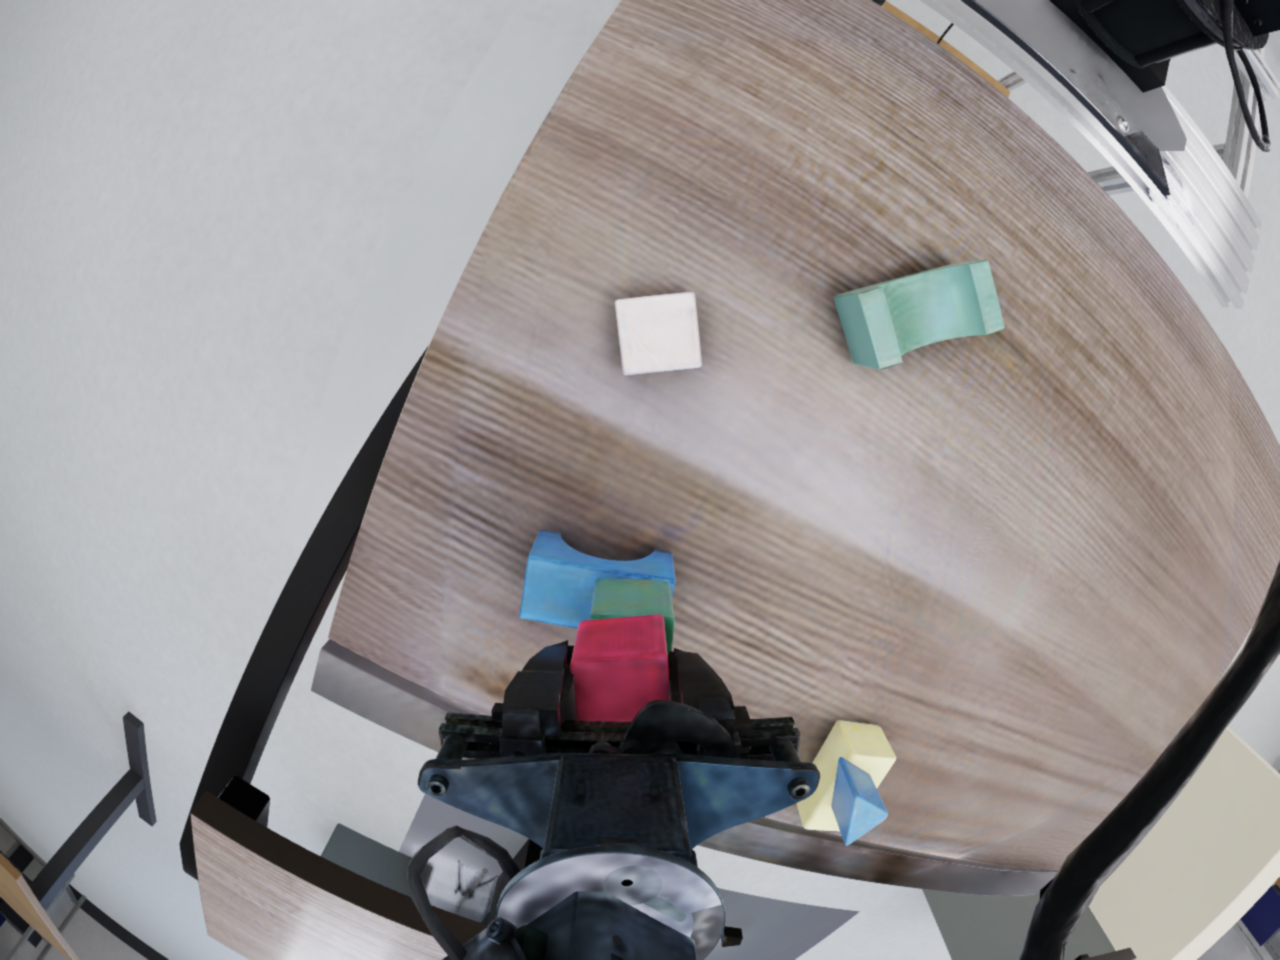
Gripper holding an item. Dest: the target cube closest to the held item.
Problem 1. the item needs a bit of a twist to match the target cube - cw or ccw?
cw
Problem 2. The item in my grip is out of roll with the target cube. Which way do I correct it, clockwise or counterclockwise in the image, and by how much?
Clockwise, by 6°.
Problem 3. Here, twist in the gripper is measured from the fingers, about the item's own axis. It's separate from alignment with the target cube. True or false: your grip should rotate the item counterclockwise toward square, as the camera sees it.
False
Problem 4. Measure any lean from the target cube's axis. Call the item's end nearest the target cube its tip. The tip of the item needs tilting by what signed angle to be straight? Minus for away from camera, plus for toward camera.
+4°
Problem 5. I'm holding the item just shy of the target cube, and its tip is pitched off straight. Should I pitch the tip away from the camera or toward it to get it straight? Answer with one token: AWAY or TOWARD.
TOWARD
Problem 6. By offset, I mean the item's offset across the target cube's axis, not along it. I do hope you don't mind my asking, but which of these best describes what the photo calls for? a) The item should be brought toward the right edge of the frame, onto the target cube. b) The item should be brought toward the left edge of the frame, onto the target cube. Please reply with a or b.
a
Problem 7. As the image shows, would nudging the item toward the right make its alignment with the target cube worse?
No
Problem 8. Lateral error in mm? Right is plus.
-2.5 mm
